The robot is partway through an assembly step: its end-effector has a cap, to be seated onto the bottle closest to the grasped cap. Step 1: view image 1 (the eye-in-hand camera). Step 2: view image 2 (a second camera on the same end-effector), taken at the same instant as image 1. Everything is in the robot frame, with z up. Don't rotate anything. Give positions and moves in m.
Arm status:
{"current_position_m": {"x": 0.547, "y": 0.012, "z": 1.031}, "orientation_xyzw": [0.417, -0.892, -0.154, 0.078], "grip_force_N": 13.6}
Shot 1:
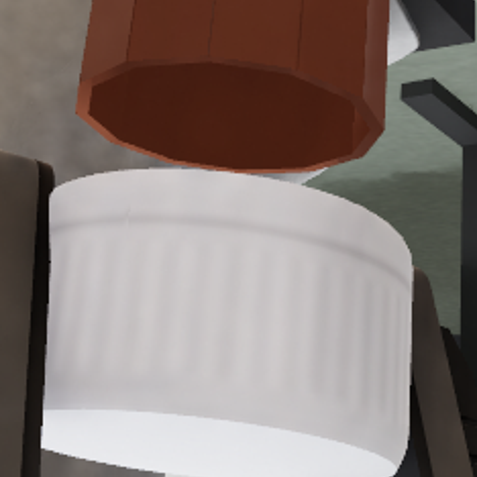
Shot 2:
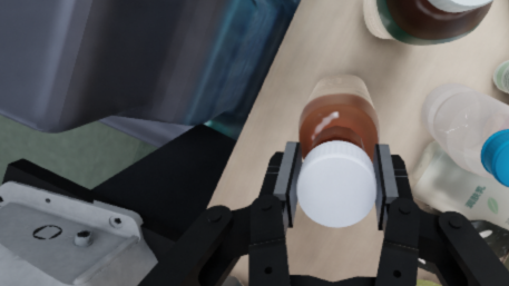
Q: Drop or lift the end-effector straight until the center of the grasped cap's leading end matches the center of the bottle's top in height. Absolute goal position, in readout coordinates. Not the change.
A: {"x": 0.547, "y": 0.012, "z": 1.018}
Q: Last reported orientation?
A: [0.417, -0.892, -0.154, 0.078]
